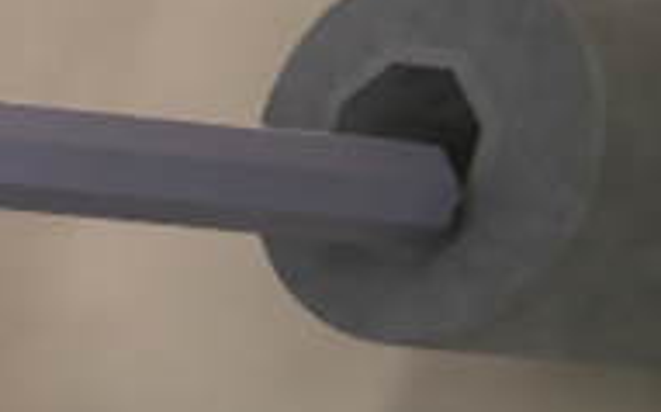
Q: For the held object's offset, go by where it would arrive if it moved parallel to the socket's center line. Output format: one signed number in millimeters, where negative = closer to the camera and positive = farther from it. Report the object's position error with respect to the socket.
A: -4.1
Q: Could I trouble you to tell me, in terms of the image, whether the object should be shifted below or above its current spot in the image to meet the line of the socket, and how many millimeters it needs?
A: Above, 2.8 mm
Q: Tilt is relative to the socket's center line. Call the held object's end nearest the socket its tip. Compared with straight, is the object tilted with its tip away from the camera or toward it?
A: It's tilted with its tip toward the camera.
